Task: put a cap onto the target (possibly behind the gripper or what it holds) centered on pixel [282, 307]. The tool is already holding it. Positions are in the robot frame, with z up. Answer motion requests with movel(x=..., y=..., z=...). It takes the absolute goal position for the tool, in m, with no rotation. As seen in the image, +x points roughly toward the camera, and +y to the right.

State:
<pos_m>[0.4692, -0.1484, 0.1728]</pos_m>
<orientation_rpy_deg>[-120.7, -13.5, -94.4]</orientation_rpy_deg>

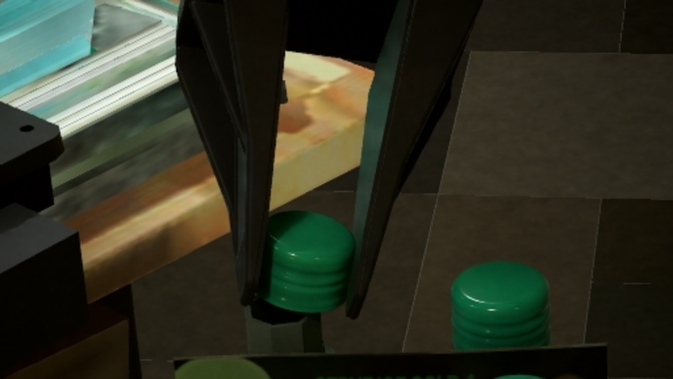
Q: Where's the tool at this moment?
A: [0.4692, -0.1484, 0.1728]
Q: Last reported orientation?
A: [-120.7, -13.5, -94.4]
